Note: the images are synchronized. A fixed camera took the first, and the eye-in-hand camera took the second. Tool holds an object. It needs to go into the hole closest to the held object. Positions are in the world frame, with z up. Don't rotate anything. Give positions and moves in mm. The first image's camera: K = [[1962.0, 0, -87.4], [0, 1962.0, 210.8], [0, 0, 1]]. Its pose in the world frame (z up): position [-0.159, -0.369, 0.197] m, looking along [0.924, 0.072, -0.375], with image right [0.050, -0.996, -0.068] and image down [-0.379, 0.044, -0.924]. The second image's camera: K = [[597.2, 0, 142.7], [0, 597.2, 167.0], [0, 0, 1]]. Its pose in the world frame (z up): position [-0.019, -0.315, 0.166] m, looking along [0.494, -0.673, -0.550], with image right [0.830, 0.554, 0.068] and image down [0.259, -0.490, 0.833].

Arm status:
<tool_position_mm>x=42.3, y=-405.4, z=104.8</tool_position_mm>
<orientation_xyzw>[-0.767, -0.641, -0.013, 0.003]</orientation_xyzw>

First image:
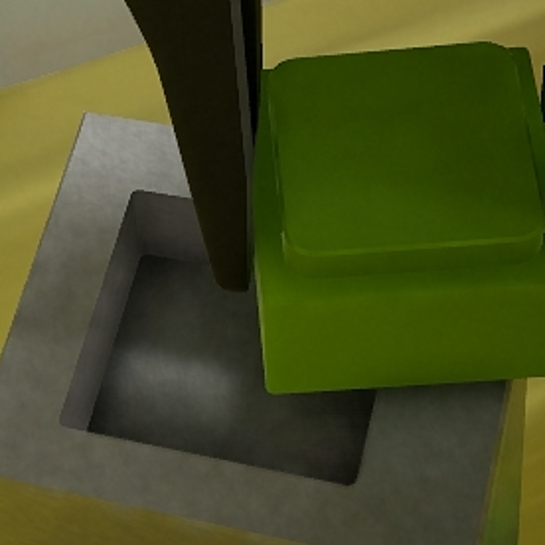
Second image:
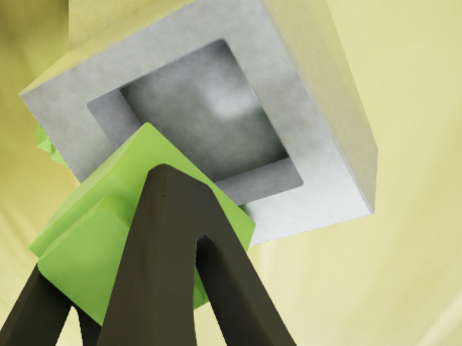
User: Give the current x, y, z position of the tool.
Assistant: x=42.3, y=-405.4, z=104.8

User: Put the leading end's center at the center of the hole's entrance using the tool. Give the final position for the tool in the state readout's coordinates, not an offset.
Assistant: x=38.5, y=-386.9, z=99.5
